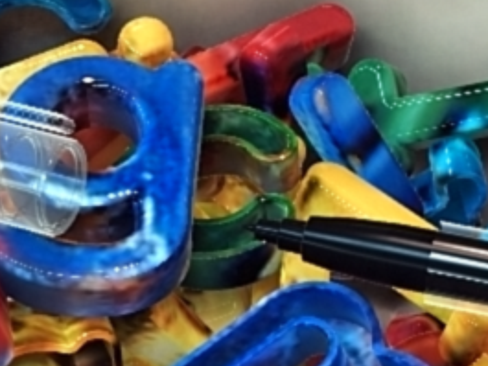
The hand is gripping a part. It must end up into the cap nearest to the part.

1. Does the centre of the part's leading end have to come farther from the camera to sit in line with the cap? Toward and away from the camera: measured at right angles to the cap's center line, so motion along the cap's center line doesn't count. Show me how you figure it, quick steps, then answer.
Leading end at [238, 225], cap at [64, 188]
Gap along the axis ≈ 20.2 mm
Pushed straight in, it lands at [56, 178]
Its miss has a component of 10.3 px closer to the camera
Scale that way ≈ 4.17 px/mm
Offset = 10.3 / 4.17 = 2.5 mm
Answer: Yes
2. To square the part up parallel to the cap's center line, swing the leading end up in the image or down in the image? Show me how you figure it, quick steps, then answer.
Leading end at [238, 225]
20 mm back along its center line: [435, 263]
If it were straight, that would be at [429, 275]
The difference has a component of 13.5 px up in the image
At about 10.35 px/mm, that's 13.5 / 10.35 = 1.3 mm
Its back end leans asin(1.3 / 20) = 4° that way, so its leading end points down in the image
Answer: Up
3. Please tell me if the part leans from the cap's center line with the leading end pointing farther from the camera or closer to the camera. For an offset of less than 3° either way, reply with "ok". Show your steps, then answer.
Leading end at [238, 225]
20 mm back along its center line: [435, 263]
If it were straight, that would be at [429, 275]
The difference has a component of 4.2 px farther from the camera
At about 2.03 px/mm, that's 4.2 / 2.03 = 2.1 mm
Its back end leans asin(2.1 / 20) = 6° that way, so its leading end points closer to the camera
Answer: Closer
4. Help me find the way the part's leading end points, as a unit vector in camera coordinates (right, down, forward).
[-0.97, -0.20, 0.13]
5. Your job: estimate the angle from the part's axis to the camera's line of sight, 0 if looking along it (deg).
78°
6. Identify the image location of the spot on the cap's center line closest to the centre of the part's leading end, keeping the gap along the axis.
[244, 235]
